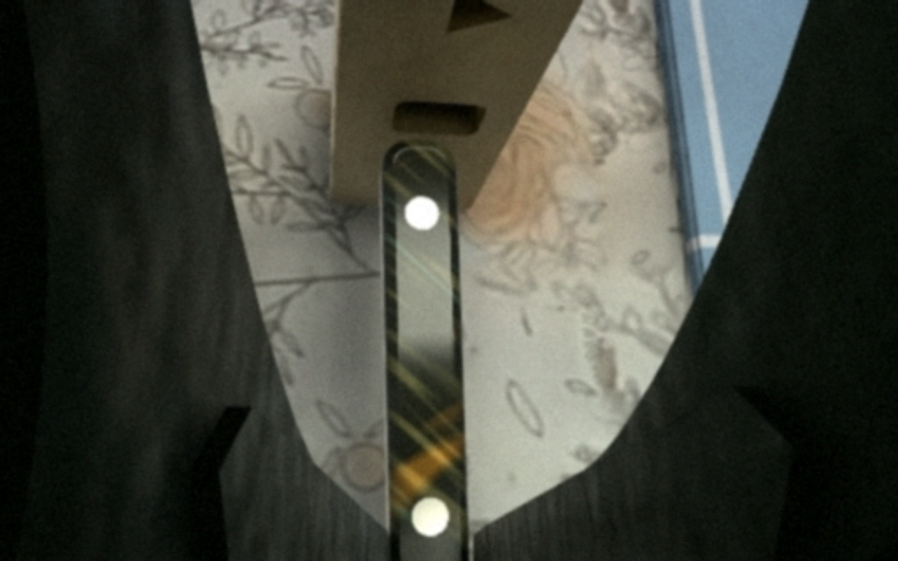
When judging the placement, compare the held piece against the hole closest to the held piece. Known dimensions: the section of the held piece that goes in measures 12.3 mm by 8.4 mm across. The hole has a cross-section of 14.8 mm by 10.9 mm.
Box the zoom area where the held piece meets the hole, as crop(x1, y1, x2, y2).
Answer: crop(250, 10, 700, 460)
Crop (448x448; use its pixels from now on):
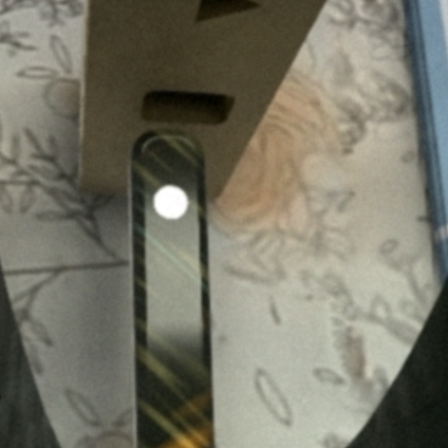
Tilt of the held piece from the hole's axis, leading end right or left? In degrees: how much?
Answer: left, 1 deg
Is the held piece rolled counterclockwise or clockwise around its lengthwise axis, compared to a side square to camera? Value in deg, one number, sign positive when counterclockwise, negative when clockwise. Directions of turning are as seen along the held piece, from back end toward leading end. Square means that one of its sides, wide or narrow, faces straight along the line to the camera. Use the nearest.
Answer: -7
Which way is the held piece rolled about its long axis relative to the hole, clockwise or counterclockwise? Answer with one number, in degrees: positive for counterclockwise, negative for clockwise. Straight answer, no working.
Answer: 1
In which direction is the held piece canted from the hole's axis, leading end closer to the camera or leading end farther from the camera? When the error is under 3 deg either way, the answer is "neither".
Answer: closer
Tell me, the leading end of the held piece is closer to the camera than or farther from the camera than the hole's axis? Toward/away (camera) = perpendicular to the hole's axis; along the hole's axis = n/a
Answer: farther
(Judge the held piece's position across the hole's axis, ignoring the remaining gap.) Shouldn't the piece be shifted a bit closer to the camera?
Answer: Yes
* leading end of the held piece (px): (165,135)
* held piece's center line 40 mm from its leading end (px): (172,375)
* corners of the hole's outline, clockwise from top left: (145,89), (237,94), (224,125), (139,121)
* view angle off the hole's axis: 62 deg
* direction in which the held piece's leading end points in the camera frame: [-0.03, -0.98, 0.20]
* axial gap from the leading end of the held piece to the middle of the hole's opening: 3.5 mm
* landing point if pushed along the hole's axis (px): (165,116)
